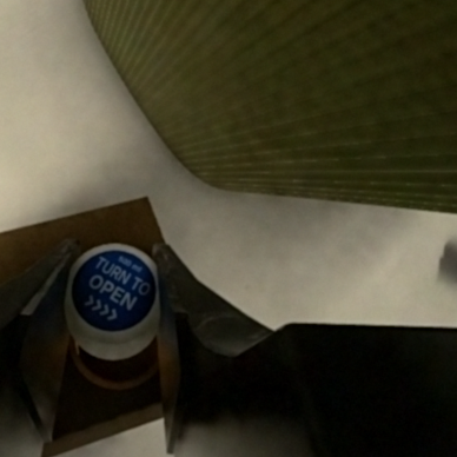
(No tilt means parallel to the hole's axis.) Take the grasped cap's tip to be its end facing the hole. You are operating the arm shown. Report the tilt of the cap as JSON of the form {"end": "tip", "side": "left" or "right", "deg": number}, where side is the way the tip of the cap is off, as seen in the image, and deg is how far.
{"end": "tip", "side": "left", "deg": 3}
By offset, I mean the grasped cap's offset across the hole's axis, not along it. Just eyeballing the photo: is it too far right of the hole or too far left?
It's too far left.
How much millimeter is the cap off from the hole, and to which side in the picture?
0.7 mm to the left
